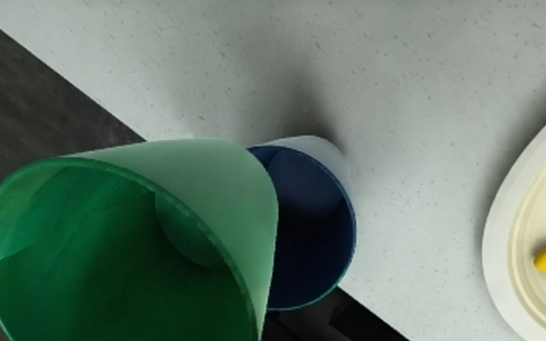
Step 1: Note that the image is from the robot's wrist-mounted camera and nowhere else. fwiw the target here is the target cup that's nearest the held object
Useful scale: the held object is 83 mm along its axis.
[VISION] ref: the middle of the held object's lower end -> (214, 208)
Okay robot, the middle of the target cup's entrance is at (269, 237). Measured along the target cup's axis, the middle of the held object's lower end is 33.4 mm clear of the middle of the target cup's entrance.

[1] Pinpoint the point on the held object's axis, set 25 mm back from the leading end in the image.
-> (190, 233)
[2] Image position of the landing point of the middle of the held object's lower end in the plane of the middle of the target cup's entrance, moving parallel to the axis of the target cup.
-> (240, 182)
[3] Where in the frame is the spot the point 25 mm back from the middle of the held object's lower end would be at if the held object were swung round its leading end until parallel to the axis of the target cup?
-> (189, 233)
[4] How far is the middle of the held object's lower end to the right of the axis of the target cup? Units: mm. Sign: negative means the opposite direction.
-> -15.0
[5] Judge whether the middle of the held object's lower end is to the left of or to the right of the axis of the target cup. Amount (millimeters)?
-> 15.0 mm left
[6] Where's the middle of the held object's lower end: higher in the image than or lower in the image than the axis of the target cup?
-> Higher
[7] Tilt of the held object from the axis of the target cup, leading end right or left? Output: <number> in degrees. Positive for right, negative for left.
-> -2
